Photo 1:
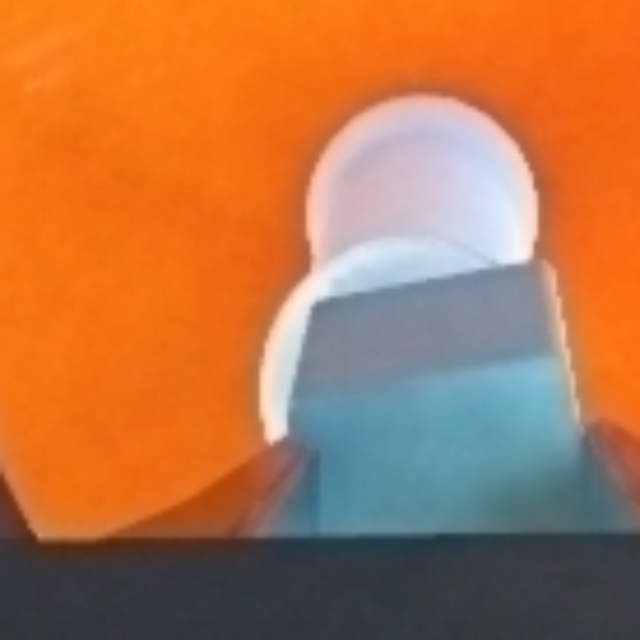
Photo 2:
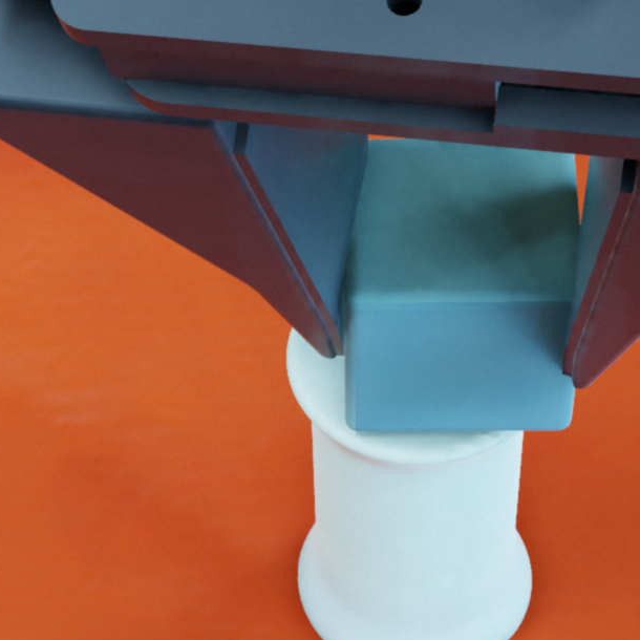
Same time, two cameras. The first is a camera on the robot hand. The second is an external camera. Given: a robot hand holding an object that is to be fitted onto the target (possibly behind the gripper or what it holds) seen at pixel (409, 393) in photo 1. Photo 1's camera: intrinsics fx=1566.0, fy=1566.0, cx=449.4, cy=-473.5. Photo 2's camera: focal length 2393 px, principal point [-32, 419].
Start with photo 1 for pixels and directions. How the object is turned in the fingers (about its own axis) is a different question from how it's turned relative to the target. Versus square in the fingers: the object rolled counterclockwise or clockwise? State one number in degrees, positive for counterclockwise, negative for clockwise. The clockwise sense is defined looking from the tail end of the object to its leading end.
9.3

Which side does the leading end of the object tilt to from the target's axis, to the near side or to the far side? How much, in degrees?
1.2 degrees to the far side

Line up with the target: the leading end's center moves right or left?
left

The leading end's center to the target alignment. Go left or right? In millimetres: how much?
4 mm left
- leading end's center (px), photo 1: [449, 397]
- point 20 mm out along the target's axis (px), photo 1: [402, 507]
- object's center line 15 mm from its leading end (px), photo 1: [448, 476]
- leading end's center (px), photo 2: [454, 351]
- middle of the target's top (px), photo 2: [418, 349]
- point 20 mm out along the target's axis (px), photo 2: [422, 233]
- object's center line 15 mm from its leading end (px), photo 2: [458, 263]
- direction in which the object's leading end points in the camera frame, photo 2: [0.13, 0.60, 0.79]
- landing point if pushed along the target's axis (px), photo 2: [454, 354]
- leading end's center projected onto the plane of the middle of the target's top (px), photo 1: [449, 394]

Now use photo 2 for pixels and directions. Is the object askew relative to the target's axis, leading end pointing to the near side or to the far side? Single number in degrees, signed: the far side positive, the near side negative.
-1.2
